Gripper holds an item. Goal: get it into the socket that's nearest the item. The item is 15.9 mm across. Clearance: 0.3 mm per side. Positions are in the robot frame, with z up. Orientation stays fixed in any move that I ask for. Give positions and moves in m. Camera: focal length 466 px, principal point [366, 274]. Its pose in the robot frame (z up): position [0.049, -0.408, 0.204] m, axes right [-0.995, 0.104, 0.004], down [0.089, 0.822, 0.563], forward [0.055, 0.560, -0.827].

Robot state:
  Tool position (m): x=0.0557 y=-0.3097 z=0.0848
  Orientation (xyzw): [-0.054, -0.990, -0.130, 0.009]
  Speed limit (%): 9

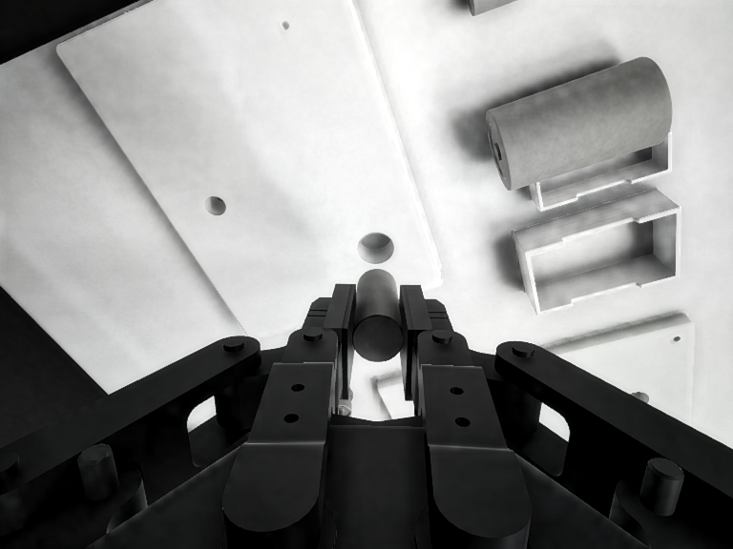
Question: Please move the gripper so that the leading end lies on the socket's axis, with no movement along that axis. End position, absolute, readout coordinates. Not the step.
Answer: x=0.0556 y=-0.3095 z=0.0848
